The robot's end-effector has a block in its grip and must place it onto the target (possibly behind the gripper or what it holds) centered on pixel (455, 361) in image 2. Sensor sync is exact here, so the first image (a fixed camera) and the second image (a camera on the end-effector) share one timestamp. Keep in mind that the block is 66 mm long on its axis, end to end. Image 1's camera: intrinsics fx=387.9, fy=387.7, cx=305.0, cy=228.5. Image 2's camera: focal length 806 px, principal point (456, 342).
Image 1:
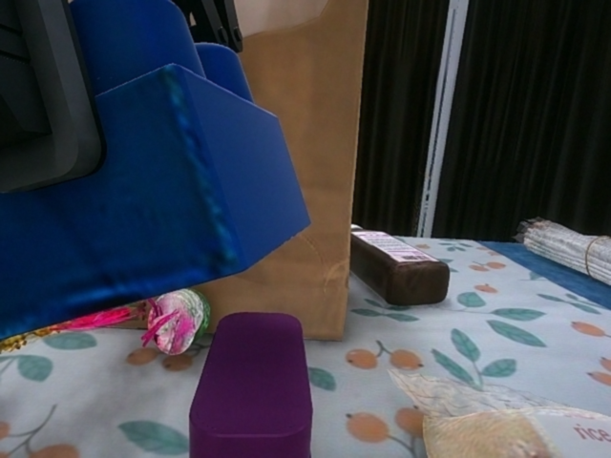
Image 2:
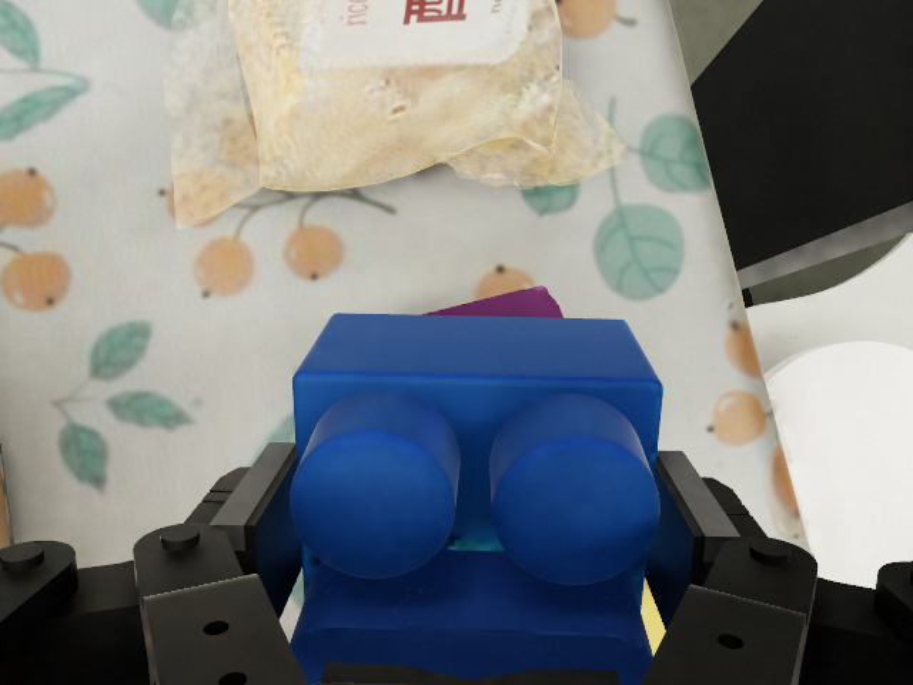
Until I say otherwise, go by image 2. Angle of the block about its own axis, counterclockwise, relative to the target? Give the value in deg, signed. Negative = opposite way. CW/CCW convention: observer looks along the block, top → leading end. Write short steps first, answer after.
Across its leading end, its midline runs from (334, 447) to (617, 455)
Matched to the target, that would run from (340, 480) to (615, 421)
So it's rolled about 15° clockwise
Final answer: -15
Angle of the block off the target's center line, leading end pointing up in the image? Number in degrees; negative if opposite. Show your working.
Leading end at (475, 451)
50 mm back along its center line: (471, 589)
If it were straight, that would be at (493, 474)
The difference has a component of 119.1 px down in the image
At about 6.34 px/mm, that's 119.1 / 6.34 = 18.8 mm
Its top leans asin(18.8 / 50) = 22° that way, so its leading end points up in the image
Final answer: 22
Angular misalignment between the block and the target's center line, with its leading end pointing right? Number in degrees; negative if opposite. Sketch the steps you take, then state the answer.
Leading end at (475, 451)
50 mm back along its center line: (471, 589)
If it were straight, that would be at (493, 474)
The difference has a component of 20.0 px left
At about 6.24 px/mm, that's 20.0 / 6.24 = 3.2 mm
Its top leans asin(3.2 / 50) = 4° that way, so its leading end points right
Final answer: 4
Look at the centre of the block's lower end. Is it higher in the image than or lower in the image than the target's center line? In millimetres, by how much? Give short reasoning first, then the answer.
Leading end at (475, 451), target at (455, 361)
Gap along the axis ≈ 23.4 mm
Pushed straight on, it lands at (470, 444)
Its miss has a component of 83.1 px down in the image
Scale that way ≈ 4.01 px/mm
Offset = 83.1 / 4.01 = 20.7 mm
Final answer: lower, 20.7 mm
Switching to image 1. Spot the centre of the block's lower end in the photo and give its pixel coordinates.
(179, 272)
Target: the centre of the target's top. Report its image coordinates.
(257, 357)
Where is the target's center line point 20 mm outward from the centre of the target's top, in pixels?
(259, 288)
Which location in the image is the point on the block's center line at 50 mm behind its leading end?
(114, 85)
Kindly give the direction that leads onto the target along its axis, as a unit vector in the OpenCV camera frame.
[-0.06, 0.97, 0.22]
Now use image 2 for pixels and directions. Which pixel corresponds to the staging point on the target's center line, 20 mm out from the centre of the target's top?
(458, 358)
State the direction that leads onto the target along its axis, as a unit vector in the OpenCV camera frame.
[-0.03, 0.06, 1.00]
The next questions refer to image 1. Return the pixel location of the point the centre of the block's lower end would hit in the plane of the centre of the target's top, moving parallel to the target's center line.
(180, 352)
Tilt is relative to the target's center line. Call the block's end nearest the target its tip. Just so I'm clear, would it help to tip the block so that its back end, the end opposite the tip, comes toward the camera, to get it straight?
Yes
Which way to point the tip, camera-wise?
Away from the camera.
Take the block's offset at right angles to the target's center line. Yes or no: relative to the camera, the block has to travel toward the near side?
Yes
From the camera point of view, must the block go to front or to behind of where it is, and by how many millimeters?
To front, 4.3 mm
